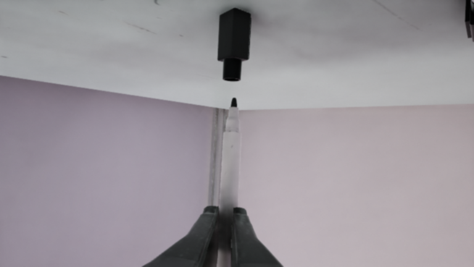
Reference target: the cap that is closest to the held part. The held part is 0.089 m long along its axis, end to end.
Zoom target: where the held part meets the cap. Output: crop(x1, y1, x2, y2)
crop(170, 60, 270, 160)
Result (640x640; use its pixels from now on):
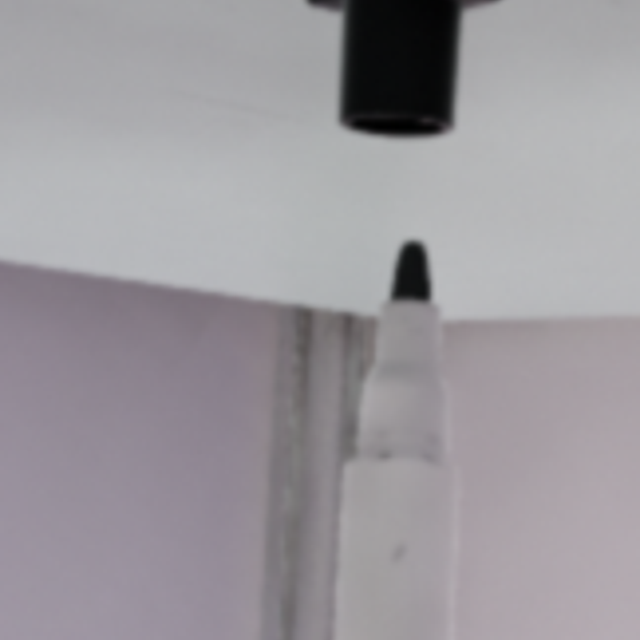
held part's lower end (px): (413, 242)
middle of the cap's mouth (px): (396, 126)
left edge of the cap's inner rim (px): (348, 124)
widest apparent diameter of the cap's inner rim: 94 px
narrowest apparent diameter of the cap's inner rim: 18 px
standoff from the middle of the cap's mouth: 9 mm
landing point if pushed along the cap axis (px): (419, 133)
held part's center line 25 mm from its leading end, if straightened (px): (398, 554)
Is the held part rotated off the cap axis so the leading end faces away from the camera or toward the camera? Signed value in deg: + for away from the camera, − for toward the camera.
8.4
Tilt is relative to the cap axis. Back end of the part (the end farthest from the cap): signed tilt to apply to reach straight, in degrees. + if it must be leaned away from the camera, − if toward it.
8.4°
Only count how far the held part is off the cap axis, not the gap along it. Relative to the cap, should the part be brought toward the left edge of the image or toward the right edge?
It should be brought toward the left edge.
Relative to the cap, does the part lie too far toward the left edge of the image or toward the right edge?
It lies too far toward the right edge.
